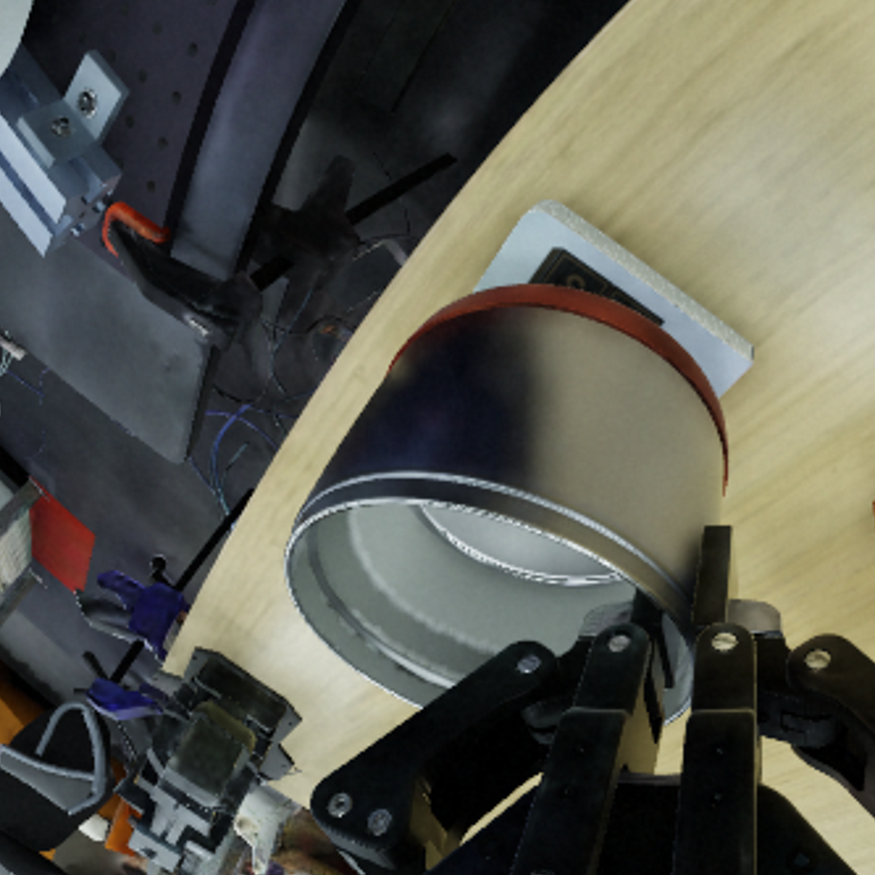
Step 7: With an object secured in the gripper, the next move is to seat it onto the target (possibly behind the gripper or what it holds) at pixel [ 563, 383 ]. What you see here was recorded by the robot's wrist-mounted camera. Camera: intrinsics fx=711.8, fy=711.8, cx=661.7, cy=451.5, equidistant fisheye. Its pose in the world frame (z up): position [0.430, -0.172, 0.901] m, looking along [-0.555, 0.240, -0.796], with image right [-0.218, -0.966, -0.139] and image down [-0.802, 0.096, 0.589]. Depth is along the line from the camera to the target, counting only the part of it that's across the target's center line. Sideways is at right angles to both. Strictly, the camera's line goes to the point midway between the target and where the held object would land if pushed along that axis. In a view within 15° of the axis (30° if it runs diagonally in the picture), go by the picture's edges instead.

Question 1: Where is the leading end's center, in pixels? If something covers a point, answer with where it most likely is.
[556, 429]
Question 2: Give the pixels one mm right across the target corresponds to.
2.8
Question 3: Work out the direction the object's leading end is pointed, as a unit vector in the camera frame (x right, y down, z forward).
[0.13, -0.68, 0.72]
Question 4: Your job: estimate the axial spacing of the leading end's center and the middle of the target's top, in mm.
20 mm
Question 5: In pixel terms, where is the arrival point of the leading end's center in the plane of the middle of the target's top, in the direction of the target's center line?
[570, 398]
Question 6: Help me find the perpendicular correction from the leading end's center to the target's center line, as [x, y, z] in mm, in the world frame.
[6.1, 0.9, 0.0]
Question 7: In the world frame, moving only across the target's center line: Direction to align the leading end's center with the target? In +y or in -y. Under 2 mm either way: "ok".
ok
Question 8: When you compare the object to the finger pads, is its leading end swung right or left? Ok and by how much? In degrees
Right, 3°
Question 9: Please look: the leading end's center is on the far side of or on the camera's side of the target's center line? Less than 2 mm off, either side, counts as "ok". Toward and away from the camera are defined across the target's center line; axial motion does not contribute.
Far side
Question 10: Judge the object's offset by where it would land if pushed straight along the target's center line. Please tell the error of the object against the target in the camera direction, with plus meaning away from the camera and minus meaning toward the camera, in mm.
+4 mm
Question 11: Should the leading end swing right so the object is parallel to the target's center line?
Yes
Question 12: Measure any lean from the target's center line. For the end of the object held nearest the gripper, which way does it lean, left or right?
right
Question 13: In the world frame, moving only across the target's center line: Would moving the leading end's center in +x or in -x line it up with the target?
+x
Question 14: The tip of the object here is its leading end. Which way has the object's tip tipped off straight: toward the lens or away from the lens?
Toward the lens, by 6°.
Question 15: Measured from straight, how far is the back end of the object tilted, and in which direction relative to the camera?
6°, away from the camera
